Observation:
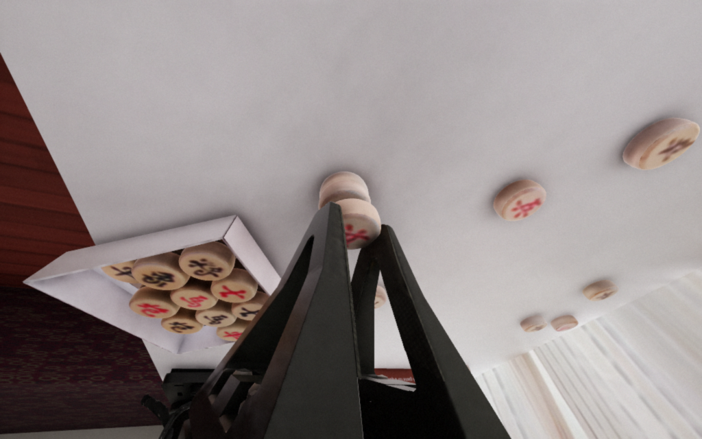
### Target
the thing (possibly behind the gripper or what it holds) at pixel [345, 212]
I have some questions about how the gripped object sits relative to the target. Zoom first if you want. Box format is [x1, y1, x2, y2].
[290, 140, 400, 250]
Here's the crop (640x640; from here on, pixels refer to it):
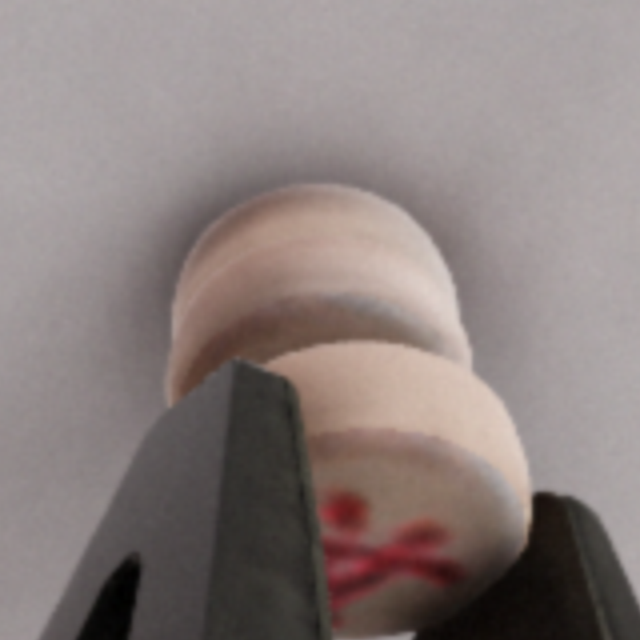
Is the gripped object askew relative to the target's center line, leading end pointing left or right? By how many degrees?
3 degrees right
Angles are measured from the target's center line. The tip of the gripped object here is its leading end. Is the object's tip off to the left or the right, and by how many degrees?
The right, 3°
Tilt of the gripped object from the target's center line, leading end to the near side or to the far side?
near side
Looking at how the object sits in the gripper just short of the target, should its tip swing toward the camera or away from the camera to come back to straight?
Its tip should swing 7° away from the camera.
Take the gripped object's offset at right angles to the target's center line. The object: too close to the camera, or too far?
Too close
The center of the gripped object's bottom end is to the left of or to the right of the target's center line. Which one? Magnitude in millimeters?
1.9 mm right
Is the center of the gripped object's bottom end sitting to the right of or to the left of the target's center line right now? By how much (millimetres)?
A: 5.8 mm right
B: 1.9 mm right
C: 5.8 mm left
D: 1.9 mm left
B
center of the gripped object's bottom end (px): (352, 453)
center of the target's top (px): (325, 421)
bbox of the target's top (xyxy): [173, 295, 472, 531]
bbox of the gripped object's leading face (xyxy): [188, 331, 514, 554]
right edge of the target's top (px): (474, 401)
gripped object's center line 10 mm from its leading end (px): (360, 550)
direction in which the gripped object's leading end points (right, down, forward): [-0.06, -0.74, 0.67]
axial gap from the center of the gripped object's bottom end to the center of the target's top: 6.7 mm
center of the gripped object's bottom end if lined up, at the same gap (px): (331, 473)
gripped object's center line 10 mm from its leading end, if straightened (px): (365, 539)
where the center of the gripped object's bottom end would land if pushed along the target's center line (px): (344, 401)
